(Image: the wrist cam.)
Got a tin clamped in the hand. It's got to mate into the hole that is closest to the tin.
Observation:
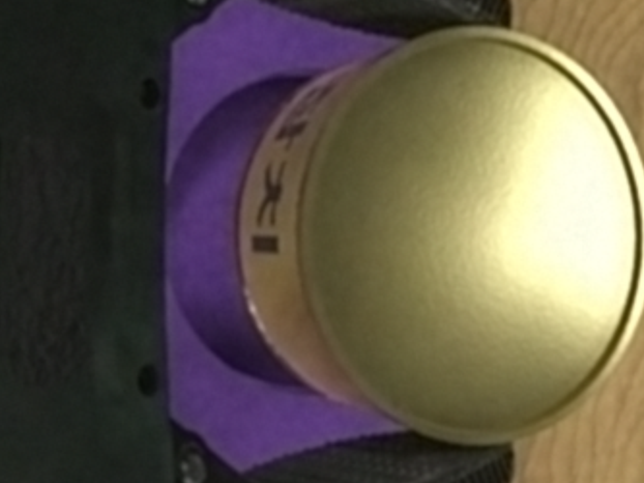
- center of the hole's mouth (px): [317, 232]
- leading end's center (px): [397, 235]
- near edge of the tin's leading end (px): [232, 227]
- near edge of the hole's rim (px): [161, 224]
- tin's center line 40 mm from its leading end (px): [495, 235]
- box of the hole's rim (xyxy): [161, 69, 461, 395]
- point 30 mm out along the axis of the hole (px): [354, 233]
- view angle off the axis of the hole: 15°
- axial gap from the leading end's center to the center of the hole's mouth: 34.1 mm
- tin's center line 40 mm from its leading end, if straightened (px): [474, 238]
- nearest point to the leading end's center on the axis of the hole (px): [359, 233]
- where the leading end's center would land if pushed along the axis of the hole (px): [350, 233]
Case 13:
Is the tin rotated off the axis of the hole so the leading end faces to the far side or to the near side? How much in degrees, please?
near side, 6°
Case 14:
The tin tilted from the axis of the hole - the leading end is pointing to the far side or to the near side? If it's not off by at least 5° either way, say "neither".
near side
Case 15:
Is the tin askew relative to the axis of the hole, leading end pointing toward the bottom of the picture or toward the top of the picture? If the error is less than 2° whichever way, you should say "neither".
neither
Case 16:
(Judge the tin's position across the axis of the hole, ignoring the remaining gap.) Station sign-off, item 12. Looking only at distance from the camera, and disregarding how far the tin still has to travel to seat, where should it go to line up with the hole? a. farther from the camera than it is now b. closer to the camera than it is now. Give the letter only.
b
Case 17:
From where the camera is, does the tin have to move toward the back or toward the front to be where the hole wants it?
front
